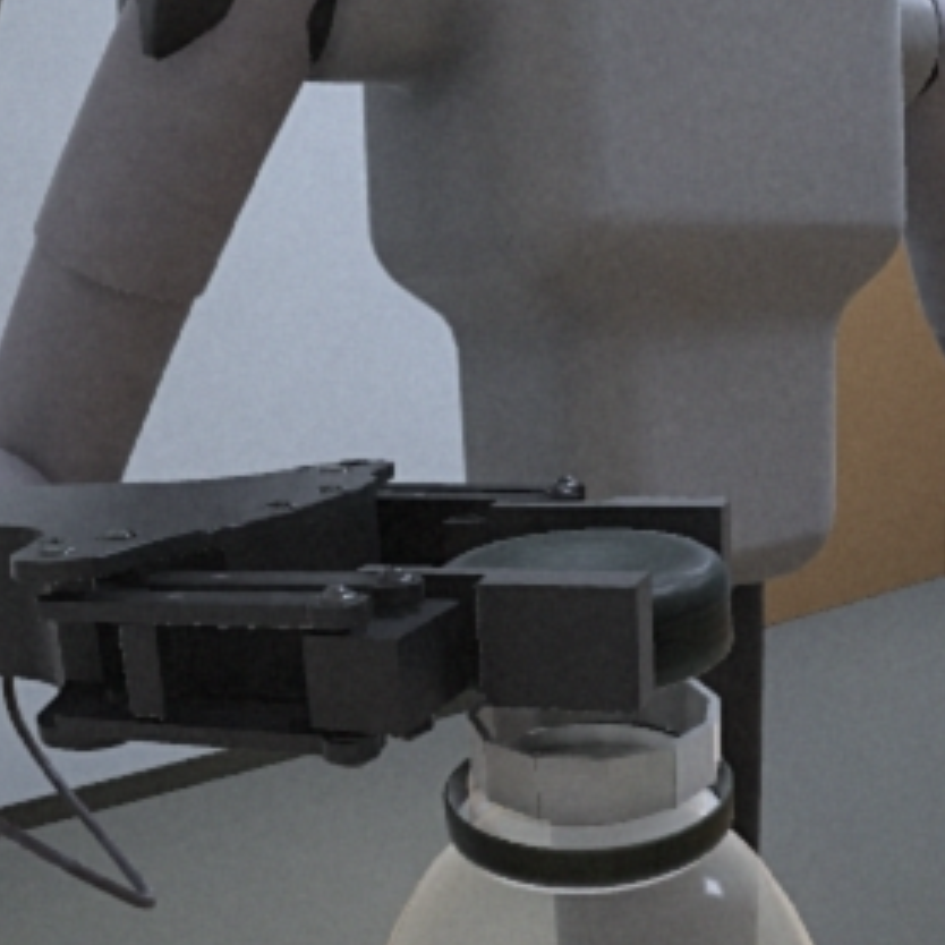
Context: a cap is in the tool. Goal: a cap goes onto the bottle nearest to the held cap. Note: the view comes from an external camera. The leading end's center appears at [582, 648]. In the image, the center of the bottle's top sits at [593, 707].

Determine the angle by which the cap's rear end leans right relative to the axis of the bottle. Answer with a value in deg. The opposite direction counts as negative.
-1

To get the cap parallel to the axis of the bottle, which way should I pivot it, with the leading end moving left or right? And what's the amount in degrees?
1° left

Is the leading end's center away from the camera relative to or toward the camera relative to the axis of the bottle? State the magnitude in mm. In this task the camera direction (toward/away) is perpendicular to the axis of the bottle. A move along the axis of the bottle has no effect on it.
0.9 mm away

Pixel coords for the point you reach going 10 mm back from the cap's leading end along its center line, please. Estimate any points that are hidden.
[577, 578]

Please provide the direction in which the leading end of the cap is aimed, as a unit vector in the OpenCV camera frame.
[0.06, 0.96, 0.29]

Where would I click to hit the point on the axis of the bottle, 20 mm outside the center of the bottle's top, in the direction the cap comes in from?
[588, 569]

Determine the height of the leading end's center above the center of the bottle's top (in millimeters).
8.5

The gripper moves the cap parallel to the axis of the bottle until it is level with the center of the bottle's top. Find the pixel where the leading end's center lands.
[585, 704]

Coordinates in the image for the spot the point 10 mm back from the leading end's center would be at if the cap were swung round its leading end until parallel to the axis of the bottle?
[579, 578]
